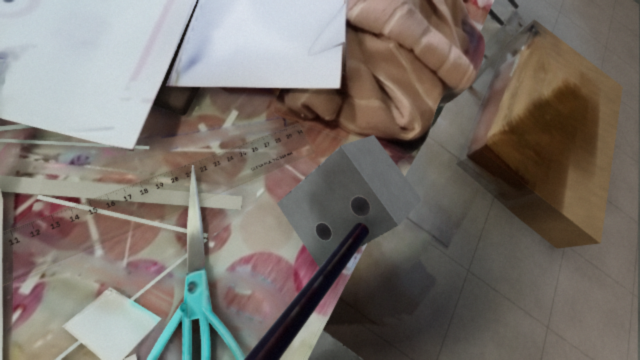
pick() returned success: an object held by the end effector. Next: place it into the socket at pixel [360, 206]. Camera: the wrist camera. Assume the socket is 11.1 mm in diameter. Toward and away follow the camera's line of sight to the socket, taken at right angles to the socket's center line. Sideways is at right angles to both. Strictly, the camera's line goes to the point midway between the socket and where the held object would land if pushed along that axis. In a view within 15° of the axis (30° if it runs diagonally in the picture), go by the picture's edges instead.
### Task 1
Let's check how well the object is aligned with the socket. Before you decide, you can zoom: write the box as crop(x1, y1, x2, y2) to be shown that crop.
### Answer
crop(300, 150, 400, 250)
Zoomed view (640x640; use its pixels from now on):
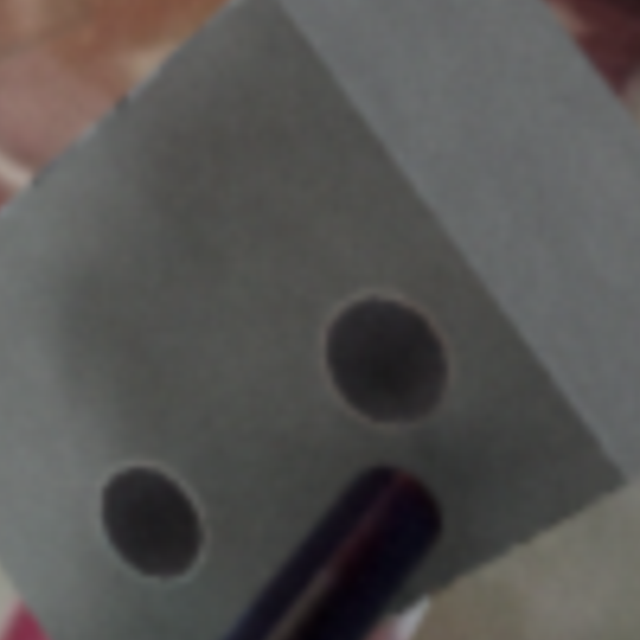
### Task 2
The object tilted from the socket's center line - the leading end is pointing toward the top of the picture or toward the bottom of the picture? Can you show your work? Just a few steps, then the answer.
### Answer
Leading end at [394, 510]
10 mm back along its center line: [345, 573]
If it were straight, that would be at [337, 560]
The difference has a component of 15.7 px toward the bottom of the picture
At about 13.52 px/mm, that's 15.7 / 13.52 = 1.2 mm
Its back end leans asin(1.2 / 10) = 7° that way, so its leading end points toward the top of the picture
Answer: Up
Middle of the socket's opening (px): [385, 361]
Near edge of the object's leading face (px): [429, 484]
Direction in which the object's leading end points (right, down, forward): [0.48, -0.35, 0.80]
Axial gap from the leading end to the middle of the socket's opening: 4.8 mm
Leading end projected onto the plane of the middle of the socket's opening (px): [420, 487]
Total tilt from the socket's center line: 7 degrees
